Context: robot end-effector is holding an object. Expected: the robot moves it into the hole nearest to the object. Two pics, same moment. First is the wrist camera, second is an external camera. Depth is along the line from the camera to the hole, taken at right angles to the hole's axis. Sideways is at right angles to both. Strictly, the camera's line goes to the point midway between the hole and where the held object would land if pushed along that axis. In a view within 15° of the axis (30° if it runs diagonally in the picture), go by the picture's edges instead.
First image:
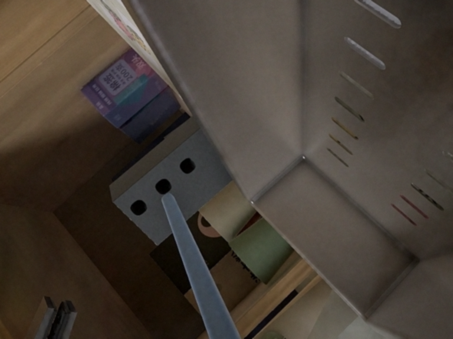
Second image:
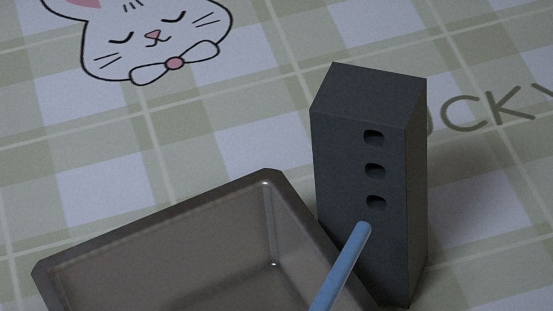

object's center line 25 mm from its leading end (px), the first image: x=179, y=227
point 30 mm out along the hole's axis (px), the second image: x=347, y=236
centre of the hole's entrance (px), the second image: x=375, y=171
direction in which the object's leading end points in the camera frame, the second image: [0.38, -0.61, 0.69]
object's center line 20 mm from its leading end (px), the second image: x=342, y=267
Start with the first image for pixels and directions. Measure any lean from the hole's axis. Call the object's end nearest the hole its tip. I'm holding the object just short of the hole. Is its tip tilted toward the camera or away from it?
Toward the camera.
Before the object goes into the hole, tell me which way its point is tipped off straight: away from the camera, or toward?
Toward
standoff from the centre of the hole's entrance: 24.1 mm
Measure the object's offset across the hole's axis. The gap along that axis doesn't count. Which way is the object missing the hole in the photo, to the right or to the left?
It's missing it to the left.
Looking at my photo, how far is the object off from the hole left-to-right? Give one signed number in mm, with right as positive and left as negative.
-1.0 mm
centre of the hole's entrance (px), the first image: x=163, y=186
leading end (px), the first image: x=167, y=198
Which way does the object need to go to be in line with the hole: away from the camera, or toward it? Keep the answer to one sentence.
It needs to go away from the camera.
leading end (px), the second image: x=365, y=225
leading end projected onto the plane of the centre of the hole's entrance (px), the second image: x=387, y=173
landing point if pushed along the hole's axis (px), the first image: x=157, y=180
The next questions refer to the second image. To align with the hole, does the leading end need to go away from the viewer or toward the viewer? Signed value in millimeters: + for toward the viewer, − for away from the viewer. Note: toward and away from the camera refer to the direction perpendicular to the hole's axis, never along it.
-1.5
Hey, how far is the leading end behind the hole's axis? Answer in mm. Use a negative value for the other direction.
-1.5
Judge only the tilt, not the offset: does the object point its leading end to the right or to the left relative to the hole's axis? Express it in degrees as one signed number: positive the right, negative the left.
+3.8
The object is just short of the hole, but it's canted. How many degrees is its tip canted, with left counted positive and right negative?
-3.8°
